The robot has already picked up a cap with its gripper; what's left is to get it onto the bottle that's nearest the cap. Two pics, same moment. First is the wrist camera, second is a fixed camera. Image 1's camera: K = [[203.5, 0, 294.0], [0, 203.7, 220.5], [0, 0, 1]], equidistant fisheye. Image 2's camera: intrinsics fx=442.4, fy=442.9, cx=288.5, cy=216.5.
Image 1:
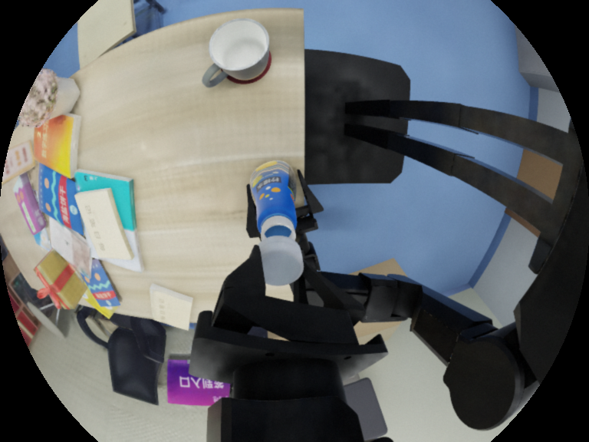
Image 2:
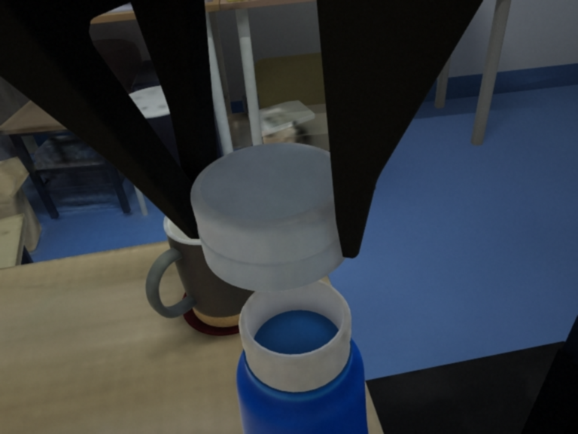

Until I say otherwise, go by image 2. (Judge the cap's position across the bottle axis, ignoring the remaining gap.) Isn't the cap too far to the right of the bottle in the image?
No
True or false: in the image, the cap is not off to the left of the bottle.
False
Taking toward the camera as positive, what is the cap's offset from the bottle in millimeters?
-2.1 mm
